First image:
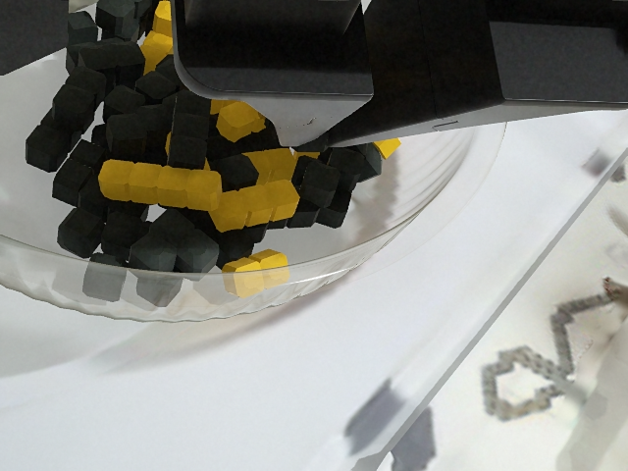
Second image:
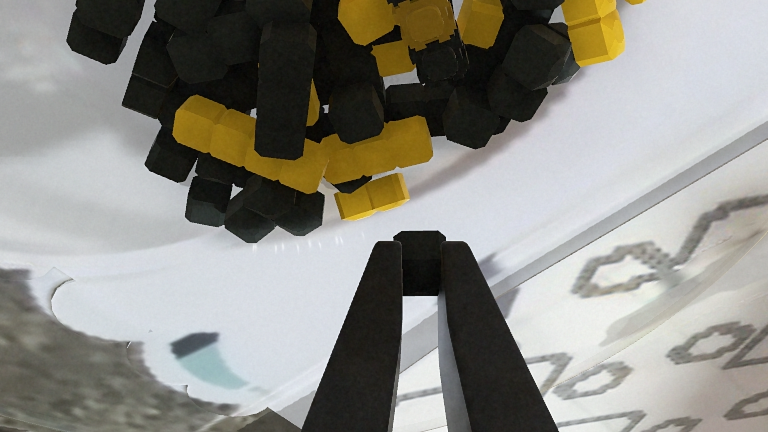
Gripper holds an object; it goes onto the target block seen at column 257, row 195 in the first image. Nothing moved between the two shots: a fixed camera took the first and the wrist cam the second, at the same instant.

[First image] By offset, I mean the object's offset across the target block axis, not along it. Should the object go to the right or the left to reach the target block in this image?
The left
